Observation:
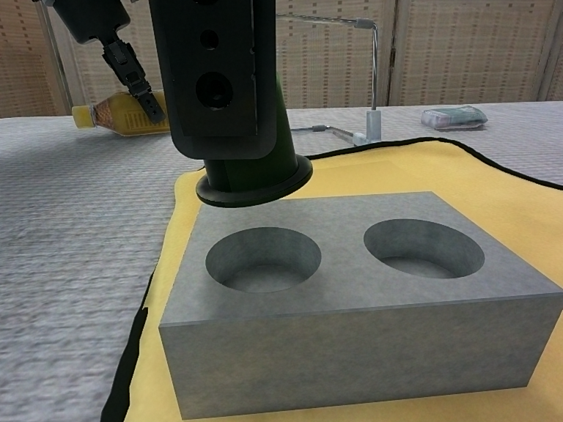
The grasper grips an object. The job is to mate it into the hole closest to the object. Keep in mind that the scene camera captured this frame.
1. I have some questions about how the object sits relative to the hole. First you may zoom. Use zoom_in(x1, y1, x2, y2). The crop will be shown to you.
zoom_in(150, 120, 400, 370)
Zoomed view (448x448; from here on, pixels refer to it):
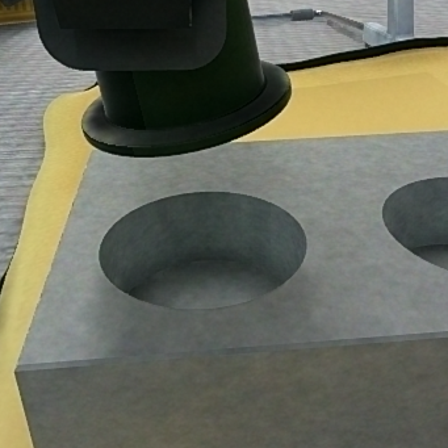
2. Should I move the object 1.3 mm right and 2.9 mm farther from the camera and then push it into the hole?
Not yet. That move goes the wrong way. Swing the object's top 8.7 degrees right and 2.5 degrees farther from the camera, pivoting on its lower end. Move the object 1.3 mm right and 2.9 mm closer to the camera. Then push it straight in.
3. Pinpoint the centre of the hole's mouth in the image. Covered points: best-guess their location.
(203, 240)
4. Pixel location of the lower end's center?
(187, 106)
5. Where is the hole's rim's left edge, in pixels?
(99, 248)
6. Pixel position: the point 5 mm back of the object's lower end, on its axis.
(181, 77)
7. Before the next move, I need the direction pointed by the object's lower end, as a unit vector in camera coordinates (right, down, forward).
[0.17, 0.86, 0.48]
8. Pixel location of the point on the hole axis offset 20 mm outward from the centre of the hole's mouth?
(197, 137)
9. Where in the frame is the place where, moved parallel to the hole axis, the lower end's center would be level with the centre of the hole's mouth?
(195, 232)
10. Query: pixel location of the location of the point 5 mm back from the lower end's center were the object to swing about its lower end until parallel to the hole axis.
(185, 76)
